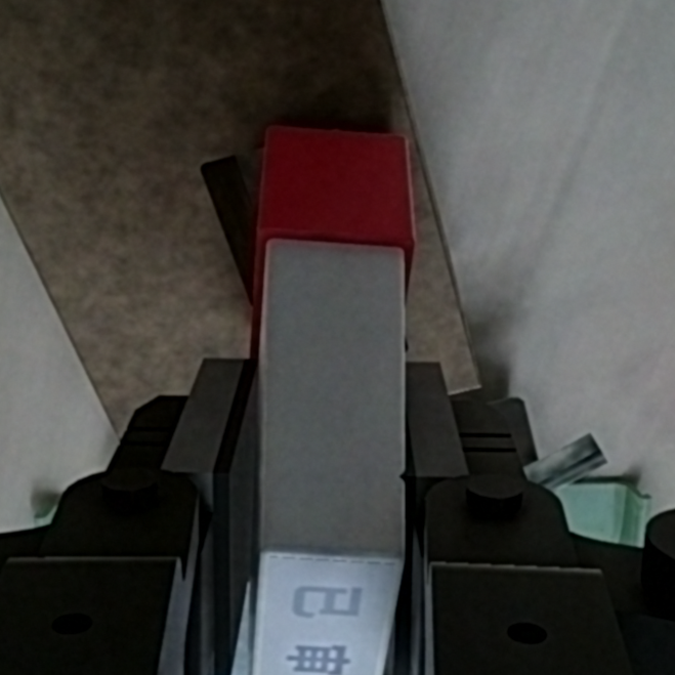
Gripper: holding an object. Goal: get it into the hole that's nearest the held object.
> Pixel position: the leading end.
(325, 244)
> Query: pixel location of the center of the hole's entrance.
(309, 263)
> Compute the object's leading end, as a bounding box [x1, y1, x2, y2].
[253, 123, 408, 349]
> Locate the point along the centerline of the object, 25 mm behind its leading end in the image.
(323, 372)
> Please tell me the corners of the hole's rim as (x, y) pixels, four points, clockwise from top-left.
(198, 164), (342, 126), (409, 351), (280, 383)
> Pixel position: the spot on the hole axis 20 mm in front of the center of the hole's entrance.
(315, 350)
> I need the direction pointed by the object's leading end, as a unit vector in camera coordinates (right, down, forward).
[0.01, -0.62, 0.79]
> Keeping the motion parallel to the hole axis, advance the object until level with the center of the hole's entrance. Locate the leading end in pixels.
(323, 226)
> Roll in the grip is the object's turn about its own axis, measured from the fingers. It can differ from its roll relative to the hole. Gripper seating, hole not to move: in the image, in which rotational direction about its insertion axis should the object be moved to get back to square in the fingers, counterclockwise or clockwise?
Counterclockwise
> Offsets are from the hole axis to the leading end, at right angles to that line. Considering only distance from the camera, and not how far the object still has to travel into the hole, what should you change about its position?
Move it farther from the camera
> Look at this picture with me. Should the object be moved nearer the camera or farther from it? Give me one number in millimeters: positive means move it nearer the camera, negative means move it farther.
-6.0 mm
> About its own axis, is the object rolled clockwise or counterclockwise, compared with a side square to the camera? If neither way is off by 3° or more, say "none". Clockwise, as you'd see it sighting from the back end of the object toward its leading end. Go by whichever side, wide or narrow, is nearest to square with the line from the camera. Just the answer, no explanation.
clockwise
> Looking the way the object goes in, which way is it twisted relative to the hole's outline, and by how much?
Clockwise, 20°
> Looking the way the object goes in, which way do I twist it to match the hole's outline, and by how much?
Counterclockwise, 20°
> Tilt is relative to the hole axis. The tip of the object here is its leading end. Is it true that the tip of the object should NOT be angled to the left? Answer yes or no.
no
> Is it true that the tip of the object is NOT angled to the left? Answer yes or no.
yes
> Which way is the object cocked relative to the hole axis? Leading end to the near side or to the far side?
near side
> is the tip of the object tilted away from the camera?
no
